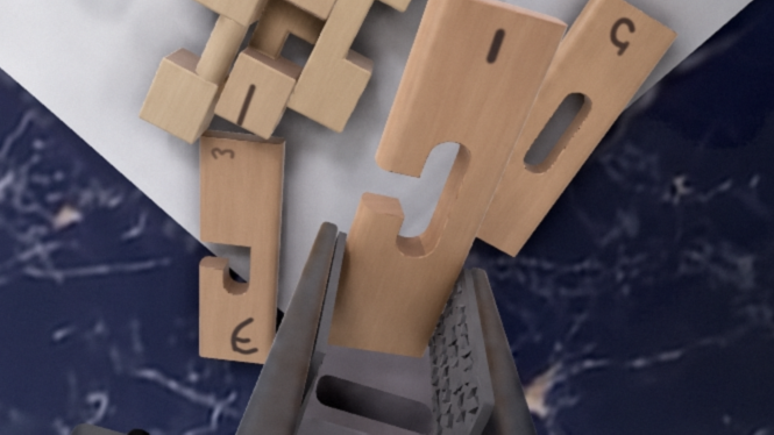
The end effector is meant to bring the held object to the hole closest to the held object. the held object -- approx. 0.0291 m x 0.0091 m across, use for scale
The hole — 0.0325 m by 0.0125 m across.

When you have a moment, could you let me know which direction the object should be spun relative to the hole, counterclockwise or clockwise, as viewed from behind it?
Clockwise
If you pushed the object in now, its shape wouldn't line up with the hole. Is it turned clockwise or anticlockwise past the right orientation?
It's turned anticlockwise past it.
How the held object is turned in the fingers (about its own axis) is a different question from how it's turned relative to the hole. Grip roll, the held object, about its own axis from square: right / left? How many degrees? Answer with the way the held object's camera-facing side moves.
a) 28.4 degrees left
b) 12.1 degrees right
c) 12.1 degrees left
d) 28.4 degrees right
b
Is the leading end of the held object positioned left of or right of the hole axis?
Left
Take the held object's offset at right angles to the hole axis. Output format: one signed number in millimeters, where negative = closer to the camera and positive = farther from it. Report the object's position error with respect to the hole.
2
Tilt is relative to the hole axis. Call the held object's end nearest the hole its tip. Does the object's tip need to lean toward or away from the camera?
It needs to lean toward the camera.
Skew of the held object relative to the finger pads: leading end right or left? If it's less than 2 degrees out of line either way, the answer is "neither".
neither
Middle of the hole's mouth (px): [375, 403]
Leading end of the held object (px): [370, 340]
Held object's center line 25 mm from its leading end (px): [401, 262]
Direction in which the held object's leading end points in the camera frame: [-0.29, 0.86, 0.43]
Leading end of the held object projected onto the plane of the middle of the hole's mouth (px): [352, 389]
